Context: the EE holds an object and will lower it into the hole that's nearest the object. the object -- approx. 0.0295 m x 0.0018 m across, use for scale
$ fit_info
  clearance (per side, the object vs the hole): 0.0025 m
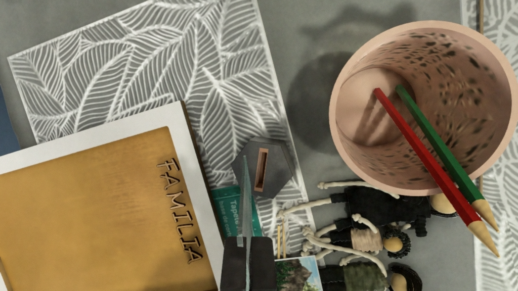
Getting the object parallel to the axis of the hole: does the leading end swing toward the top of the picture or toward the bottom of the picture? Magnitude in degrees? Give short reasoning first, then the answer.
Leading end at [247, 170]
50 mm back along its center line: [247, 185]
If it were straight, that would be at [231, 186]
The difference has a component of 1.5 px toward the top of the picture
At about 1.3 px/mm, that's 1.5 / 1.3 = 1.2 mm
Its rear end leans asin(1.2 / 50) = 1° that way, so its leading end points toward the bottom of the picture
=> up, 1°
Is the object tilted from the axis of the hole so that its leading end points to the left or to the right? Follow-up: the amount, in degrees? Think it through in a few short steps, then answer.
Leading end at [247, 170]
50 mm back along its center line: [247, 185]
If it were straight, that would be at [231, 186]
The difference has a component of 15.0 px to the right
At about 1.31 px/mm, that's 15.0 / 1.31 = 11.5 mm
Its rear end leans asin(11.5 / 50) = 13° that way, so its leading end points to the left
=> left, 13°
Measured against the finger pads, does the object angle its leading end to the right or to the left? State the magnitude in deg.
right, 1°
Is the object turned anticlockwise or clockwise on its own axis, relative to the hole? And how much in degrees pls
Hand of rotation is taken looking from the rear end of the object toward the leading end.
anticlockwise, 17°
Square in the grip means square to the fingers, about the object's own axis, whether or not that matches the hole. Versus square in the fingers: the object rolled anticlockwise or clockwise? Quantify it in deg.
anticlockwise, 12°
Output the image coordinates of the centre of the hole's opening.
[261, 170]
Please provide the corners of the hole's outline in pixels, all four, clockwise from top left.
[259, 151], [267, 152], [262, 188], [255, 187]
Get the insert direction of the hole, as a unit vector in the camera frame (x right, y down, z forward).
[0.19, -0.15, 0.97]
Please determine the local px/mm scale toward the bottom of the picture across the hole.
1.1
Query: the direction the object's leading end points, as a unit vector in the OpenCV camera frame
[-0.04, -0.13, 0.99]
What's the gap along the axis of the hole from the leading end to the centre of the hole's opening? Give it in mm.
Unclear at this size: roughly 0 to 9 mm. A closer look would help.
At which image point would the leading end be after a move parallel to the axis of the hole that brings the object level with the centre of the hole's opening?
[248, 169]
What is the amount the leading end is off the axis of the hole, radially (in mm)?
12.1 mm
